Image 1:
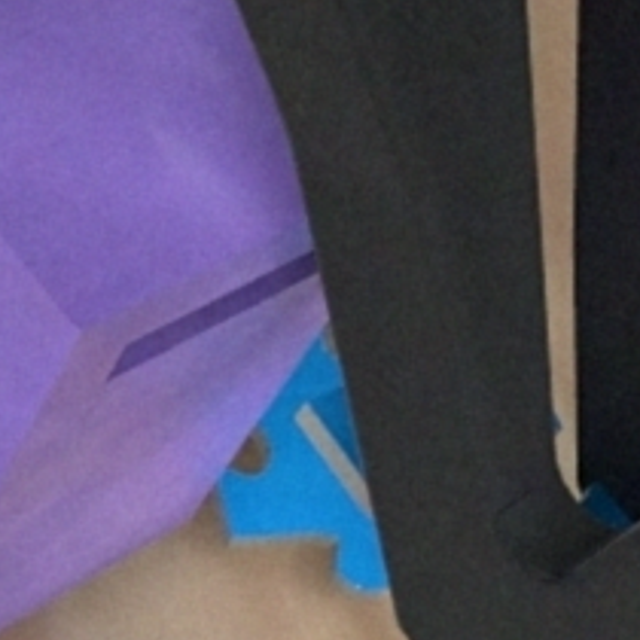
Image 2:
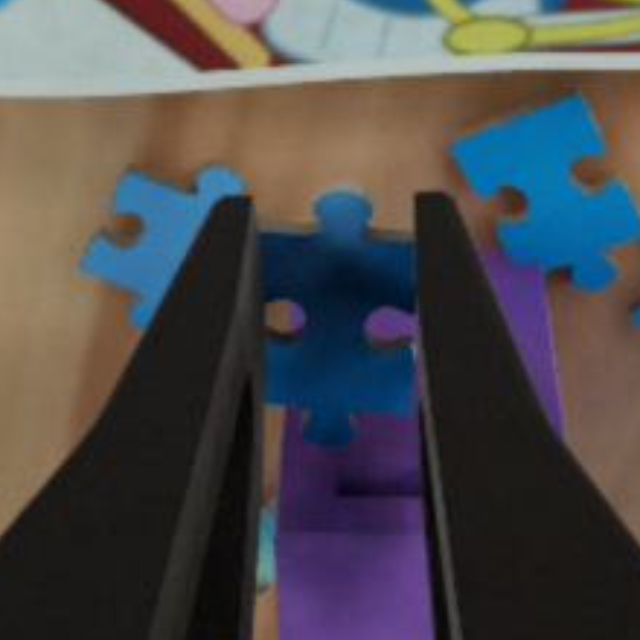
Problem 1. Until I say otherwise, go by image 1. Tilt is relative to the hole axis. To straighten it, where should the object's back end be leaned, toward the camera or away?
It should be leaned away from the camera.
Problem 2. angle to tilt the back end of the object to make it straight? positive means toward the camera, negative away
-3°
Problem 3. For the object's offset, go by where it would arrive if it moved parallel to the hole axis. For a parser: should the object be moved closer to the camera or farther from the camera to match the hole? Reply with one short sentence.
It should be moved closer to the camera.
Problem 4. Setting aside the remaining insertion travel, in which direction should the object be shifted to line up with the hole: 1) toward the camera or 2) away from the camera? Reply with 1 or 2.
1
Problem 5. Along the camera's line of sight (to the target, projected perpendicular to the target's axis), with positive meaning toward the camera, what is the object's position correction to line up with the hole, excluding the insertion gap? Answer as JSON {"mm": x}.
{"mm": 8.5}
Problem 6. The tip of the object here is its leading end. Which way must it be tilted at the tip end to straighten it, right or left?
left
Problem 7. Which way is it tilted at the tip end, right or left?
right
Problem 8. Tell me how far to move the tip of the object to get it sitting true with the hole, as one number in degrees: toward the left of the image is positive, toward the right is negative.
3°
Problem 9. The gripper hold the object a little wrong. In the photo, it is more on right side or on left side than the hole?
Right side
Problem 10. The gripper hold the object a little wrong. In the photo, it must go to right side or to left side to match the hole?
Left side
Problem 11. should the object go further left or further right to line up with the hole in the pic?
further left
